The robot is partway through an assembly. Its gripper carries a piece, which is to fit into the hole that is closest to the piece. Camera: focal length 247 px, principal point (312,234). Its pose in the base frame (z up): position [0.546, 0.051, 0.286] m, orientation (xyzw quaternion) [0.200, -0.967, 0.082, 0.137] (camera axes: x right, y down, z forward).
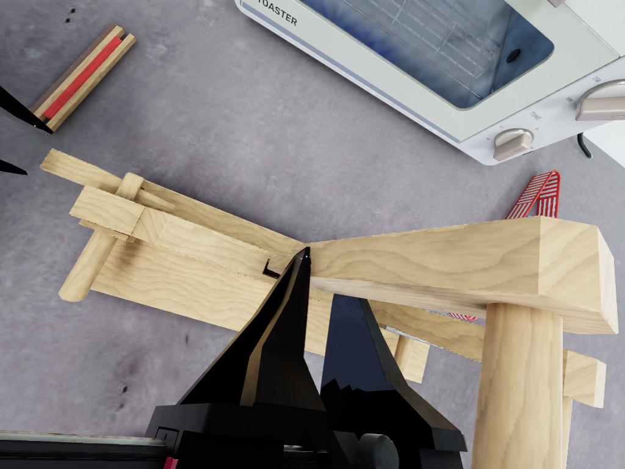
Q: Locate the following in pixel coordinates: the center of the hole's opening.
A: (280,271)
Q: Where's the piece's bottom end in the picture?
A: (281,267)
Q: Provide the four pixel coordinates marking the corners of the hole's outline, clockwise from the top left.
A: (268,258), (297,269), (292,284), (262,273)
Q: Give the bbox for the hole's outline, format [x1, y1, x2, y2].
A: [262, 258, 297, 284]
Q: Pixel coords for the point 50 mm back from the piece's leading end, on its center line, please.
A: (322,269)
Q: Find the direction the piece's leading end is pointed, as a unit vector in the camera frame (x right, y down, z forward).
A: [-0.55, 0.09, 0.83]
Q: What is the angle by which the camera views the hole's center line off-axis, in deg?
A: 10°
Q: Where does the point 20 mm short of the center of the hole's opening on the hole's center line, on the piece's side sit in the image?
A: (285,272)
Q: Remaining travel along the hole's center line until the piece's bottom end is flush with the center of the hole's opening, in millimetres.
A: Hard to tell when looking along the axis: about 0 to 18 mm. A look from the side would help.
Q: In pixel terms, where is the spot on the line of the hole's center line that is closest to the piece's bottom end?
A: (281,271)
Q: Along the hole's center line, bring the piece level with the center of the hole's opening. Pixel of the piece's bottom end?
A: (280,267)
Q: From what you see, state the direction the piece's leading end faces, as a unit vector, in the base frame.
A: [0.26, 0.11, -0.96]
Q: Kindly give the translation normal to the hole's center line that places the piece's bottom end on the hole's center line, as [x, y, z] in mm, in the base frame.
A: [-1.3, 2.8, 0.0]
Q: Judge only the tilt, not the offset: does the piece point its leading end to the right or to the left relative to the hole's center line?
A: left
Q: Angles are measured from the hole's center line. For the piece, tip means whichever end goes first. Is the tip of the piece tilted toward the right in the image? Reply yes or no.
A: no
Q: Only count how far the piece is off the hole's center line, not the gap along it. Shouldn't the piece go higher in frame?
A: No
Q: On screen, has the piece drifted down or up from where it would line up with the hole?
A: Up
